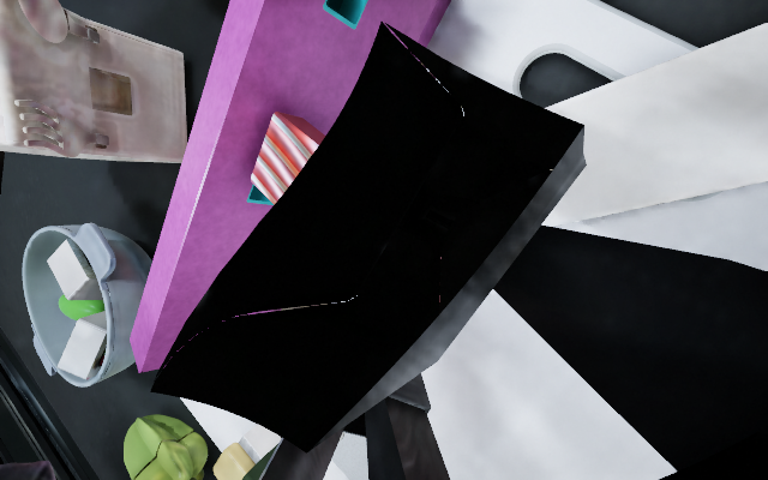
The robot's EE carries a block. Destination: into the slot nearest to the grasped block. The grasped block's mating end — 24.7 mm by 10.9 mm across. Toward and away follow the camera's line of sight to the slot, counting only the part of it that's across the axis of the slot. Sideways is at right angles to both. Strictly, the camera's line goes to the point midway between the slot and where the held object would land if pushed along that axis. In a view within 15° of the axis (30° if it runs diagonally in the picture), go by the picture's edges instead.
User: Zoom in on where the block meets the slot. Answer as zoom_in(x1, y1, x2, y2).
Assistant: zoom_in(160, 30, 420, 290)
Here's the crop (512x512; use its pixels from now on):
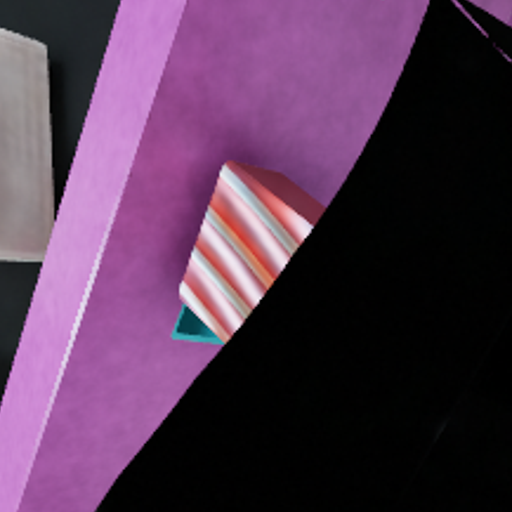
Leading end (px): (226, 233)
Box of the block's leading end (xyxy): [175, 155, 278, 298]
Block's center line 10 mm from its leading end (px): (262, 264)

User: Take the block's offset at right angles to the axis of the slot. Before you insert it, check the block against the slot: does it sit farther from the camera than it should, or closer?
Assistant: Closer

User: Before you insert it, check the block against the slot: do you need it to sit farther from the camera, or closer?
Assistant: Farther
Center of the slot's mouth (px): (230, 276)

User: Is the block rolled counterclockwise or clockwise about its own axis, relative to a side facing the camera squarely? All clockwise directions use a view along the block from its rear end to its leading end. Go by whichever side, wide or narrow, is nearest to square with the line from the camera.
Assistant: Counterclockwise

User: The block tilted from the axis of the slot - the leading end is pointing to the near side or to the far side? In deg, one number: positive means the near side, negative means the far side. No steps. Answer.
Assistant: 8
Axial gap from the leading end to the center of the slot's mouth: 3 mm

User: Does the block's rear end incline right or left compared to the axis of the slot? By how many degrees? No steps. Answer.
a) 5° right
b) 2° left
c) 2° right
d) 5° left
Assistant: a

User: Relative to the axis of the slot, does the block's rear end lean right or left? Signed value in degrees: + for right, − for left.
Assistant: 5
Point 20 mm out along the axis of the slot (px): (283, 338)

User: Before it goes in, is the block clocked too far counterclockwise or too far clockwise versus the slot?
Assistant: counterclockwise
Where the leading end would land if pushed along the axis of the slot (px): (220, 225)
